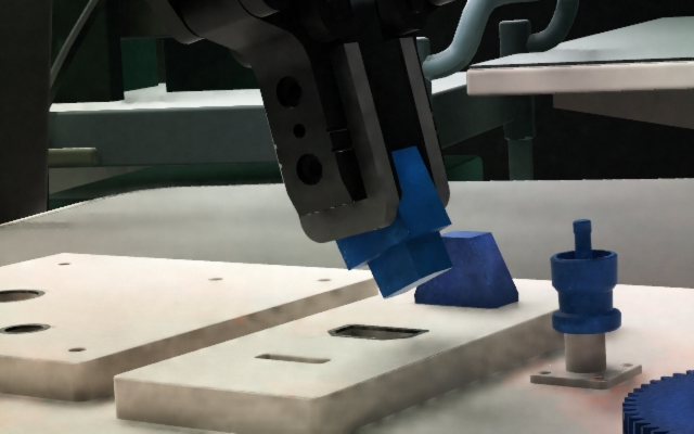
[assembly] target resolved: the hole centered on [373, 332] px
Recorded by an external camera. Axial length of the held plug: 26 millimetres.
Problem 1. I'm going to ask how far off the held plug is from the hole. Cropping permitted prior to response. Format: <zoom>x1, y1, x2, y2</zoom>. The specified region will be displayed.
<zoom>230, 144, 520, 434</zoom>
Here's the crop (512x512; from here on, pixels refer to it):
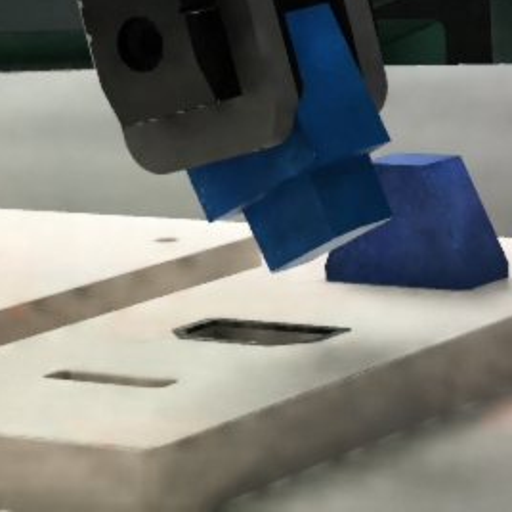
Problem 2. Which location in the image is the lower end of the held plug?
(326, 248)
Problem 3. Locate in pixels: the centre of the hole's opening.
(253, 332)
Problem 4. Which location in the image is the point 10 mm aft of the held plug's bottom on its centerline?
(292, 170)
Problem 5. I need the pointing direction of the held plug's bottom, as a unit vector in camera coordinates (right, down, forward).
[0.39, 0.91, -0.13]
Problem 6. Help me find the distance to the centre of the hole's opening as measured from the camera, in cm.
38.5 cm
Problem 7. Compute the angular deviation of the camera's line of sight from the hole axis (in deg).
78.9°
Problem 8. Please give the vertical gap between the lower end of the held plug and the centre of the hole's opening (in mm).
11.4 mm
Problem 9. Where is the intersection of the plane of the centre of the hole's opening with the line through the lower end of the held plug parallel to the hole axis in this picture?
(331, 344)
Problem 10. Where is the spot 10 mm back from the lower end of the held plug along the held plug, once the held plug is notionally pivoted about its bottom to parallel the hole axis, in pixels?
(322, 164)
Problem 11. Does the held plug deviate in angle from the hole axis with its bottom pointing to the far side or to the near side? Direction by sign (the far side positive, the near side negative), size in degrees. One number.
-14.7
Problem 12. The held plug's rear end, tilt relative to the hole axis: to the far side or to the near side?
far side
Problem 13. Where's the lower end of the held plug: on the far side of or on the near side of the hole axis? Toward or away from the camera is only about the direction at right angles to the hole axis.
near side
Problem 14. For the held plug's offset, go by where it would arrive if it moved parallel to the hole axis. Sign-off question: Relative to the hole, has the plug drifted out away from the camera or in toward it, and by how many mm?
In toward the camera, 9.4 mm
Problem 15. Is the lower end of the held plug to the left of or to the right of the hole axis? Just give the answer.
right
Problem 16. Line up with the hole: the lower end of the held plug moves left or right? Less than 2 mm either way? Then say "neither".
left
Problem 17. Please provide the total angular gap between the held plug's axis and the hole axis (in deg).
24.9°
